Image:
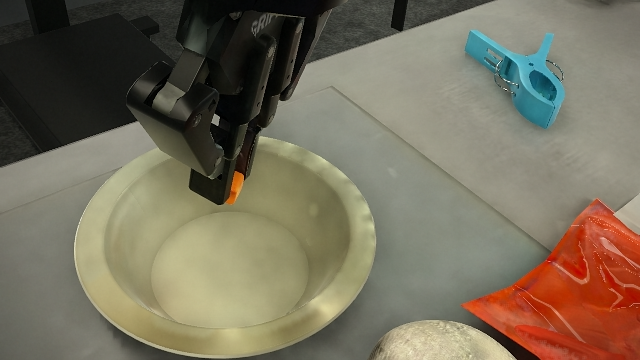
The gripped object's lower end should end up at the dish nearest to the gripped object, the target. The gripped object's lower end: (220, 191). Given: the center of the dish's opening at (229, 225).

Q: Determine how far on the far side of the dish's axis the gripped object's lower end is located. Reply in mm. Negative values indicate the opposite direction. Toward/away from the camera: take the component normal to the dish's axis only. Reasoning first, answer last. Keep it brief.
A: Bottom at (220, 191), dish at (229, 225)
Gap along the axis ≈ 8.9 mm
Pushed straight in, it lands at (221, 202)
Its miss has a component of 23.0 px away from the camera
Scale that way ≈ 1.31 px/mm
Offset = 23.0 / 1.31 = 17.6 mm
Final answer: 17.6
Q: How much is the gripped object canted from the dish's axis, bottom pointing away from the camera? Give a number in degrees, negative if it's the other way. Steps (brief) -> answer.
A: If it were straight, the gripped object would be seen about 46° from end-on
It's seen about 45° from end-on
Its upper end leans 46 - 45 = 1° towards the camera, so its bottom points away from the camera
Final answer: 1
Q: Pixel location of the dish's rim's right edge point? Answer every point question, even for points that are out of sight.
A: (347, 219)
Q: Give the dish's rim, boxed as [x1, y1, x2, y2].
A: [103, 148, 348, 327]
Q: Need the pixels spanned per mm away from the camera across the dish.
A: 1.4
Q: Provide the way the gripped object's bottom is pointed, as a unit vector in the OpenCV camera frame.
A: [-0.16, 0.72, 0.68]
